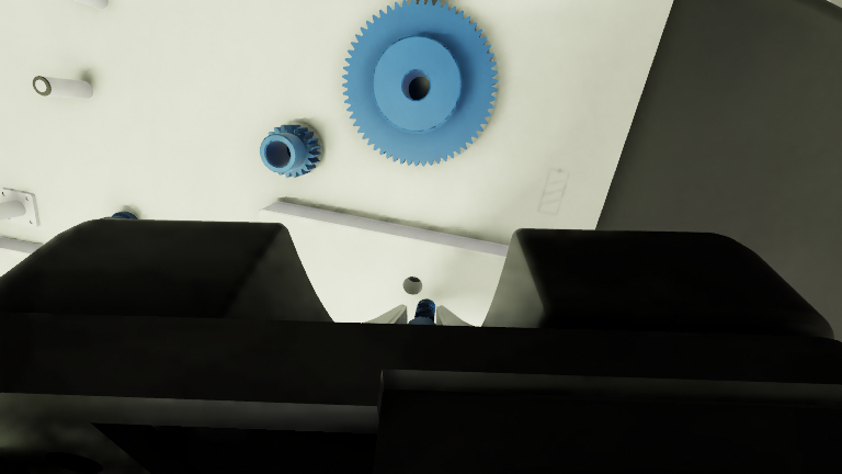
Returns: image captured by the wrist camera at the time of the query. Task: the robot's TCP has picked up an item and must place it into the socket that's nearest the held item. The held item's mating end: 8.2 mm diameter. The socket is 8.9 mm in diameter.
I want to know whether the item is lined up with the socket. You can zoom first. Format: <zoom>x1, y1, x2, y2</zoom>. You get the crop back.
<zoom>370, 260, 480, 370</zoom>
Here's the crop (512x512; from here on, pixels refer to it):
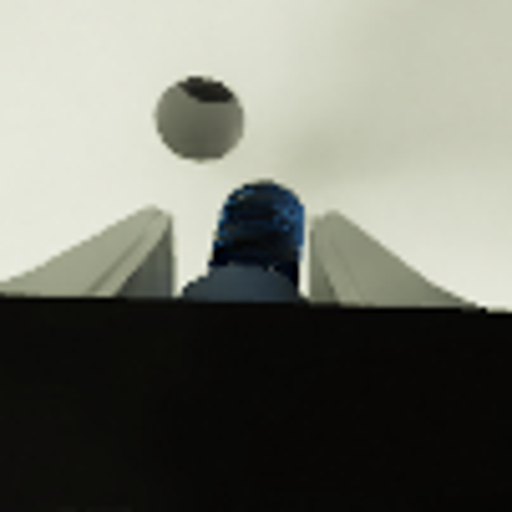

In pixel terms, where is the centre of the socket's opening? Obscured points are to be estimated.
(199, 120)

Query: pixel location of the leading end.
(263, 217)

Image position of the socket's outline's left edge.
(155, 111)

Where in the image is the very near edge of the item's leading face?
(270, 177)

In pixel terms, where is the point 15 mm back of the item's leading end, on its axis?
(248, 299)

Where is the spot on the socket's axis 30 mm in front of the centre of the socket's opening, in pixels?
(162, 277)

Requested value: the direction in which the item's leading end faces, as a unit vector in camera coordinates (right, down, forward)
[0.10, -0.29, 0.95]

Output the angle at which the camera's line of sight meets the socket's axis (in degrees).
26°

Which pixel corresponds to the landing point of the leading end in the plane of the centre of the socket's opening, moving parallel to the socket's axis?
(269, 174)

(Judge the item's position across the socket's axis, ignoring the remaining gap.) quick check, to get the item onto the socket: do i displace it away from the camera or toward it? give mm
toward the camera, 4 mm

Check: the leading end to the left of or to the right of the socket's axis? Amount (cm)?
right, 0.8 cm

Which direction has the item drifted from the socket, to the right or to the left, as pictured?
It has drifted to the right.

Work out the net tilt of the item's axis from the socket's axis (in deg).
1°
